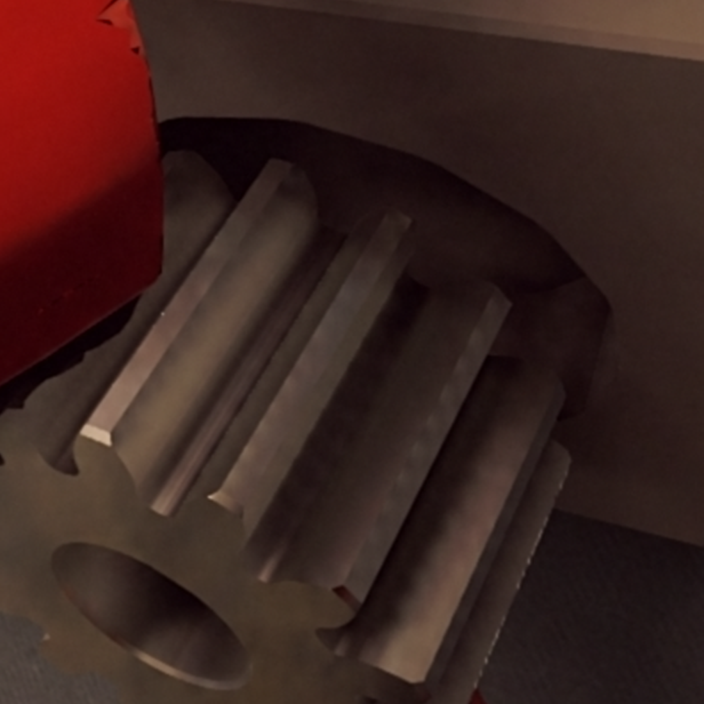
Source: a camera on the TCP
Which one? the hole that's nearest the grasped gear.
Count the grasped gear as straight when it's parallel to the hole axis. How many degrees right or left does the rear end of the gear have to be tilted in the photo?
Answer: 9° right.
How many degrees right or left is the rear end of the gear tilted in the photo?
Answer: 9° left.
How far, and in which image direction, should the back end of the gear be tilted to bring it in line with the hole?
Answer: 9° to the right
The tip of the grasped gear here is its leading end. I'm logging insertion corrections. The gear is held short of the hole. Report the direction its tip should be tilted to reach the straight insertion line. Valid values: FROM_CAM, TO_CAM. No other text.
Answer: TO_CAM
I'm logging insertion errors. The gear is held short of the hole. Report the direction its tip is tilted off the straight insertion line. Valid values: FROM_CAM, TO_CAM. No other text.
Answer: FROM_CAM
